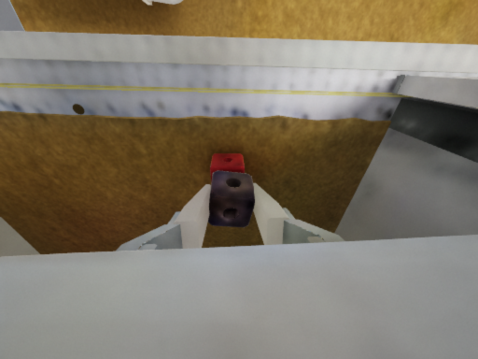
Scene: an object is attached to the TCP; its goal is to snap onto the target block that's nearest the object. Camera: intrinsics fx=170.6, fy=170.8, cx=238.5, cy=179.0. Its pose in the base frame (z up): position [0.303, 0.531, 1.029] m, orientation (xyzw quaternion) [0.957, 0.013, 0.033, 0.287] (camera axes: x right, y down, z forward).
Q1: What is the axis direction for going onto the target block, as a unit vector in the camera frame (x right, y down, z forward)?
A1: [-0.06, -0.55, 0.83]
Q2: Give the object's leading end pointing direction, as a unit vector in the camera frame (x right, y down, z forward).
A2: [-0.06, -0.58, 0.81]
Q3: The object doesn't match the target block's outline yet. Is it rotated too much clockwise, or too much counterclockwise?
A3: It's rotated too much clockwise.
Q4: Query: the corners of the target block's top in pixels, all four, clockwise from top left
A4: [210, 168], [244, 168], [243, 194], [212, 195]
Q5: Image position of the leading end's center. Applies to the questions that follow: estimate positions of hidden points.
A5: [230, 186]
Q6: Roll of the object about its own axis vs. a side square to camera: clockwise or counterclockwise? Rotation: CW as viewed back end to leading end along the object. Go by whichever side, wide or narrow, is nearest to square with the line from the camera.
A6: Clockwise
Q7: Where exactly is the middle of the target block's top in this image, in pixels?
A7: [227, 182]
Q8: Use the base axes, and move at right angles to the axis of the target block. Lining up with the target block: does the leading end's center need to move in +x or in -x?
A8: -x
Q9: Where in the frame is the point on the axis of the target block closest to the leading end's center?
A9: [227, 189]
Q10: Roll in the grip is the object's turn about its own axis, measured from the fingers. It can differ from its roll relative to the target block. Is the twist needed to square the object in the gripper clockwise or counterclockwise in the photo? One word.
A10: counterclockwise
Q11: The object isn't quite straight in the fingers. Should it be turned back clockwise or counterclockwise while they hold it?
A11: It should be turned back counterclockwise, 9 degrees.
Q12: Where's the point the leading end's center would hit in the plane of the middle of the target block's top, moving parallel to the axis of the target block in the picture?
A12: [230, 179]
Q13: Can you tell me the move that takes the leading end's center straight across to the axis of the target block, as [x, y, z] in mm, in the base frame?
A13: [-2.2, -3.8, 0.0]
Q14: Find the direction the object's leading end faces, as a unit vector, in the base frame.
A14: [0.00, 0.04, -1.00]
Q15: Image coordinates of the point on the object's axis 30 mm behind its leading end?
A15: [230, 209]
